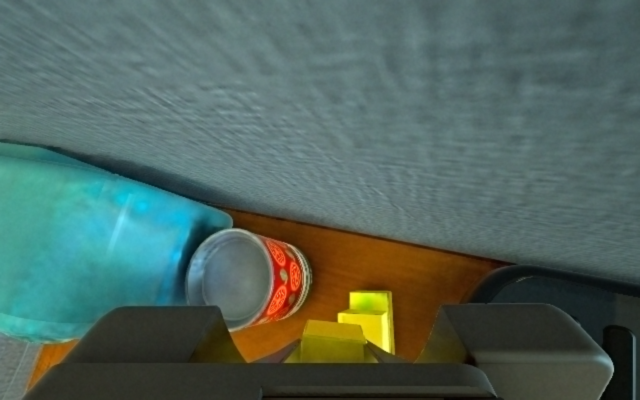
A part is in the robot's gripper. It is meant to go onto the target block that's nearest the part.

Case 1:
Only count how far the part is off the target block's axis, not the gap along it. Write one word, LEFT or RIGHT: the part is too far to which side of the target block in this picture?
LEFT
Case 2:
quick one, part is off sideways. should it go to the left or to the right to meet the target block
to the right
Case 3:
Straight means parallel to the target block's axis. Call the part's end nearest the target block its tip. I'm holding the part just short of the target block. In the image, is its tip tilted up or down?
Up
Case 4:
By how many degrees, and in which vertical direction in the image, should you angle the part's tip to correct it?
7° down
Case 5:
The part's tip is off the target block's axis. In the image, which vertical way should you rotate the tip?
Down
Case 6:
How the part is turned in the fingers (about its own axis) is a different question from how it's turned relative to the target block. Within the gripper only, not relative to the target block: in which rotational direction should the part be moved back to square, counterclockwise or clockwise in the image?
Counterclockwise
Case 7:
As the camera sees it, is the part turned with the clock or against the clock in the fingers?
with
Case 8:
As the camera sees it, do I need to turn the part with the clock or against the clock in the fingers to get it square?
against
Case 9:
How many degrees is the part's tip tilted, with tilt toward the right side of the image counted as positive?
-15°
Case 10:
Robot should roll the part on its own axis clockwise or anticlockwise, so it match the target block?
anticlockwise
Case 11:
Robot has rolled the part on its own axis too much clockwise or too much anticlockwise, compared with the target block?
clockwise
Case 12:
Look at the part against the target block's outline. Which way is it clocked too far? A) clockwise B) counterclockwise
A
